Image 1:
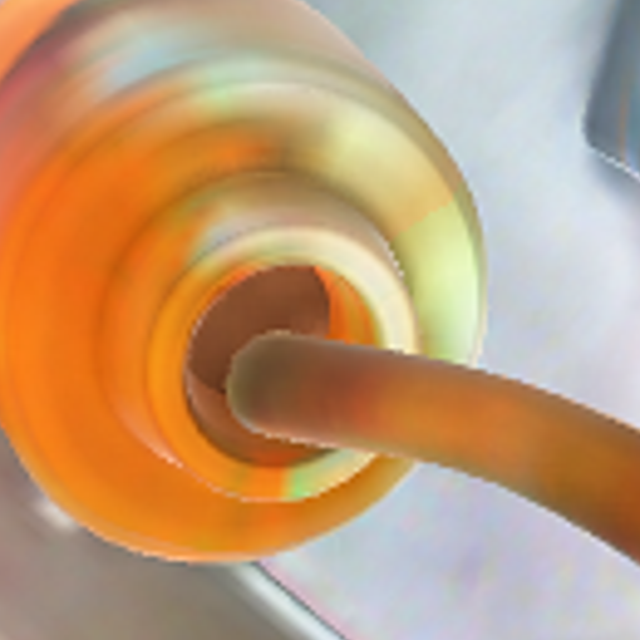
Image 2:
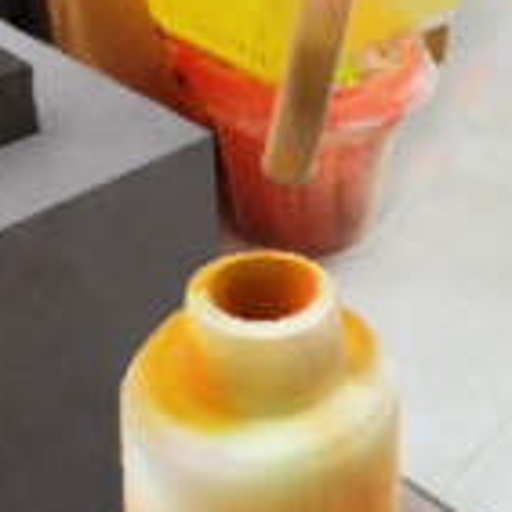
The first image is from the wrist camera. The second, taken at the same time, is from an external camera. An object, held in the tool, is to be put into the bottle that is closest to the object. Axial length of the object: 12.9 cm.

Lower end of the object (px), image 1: [271, 380]
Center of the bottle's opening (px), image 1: [286, 364]
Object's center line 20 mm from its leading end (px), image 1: [384, 428]
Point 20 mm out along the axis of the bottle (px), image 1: [339, 434]
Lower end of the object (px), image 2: [287, 172]
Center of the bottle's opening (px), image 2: [263, 289]
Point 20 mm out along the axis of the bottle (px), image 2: [261, 172]
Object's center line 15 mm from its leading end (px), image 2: [296, 86]
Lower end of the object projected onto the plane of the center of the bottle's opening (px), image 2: [287, 271]
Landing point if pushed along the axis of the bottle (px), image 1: [231, 323]
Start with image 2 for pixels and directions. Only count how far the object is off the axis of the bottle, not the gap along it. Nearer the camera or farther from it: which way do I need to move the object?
Nearer the camera.
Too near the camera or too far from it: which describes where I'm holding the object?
Too far from it.
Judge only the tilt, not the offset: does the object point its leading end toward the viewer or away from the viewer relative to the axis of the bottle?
Away
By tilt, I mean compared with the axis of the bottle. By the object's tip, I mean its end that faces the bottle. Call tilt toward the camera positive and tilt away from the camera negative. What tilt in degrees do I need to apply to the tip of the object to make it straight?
+10°
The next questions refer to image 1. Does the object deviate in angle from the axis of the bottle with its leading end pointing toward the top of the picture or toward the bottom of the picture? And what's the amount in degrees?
4° down
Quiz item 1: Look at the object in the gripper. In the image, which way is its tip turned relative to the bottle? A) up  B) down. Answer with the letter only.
B
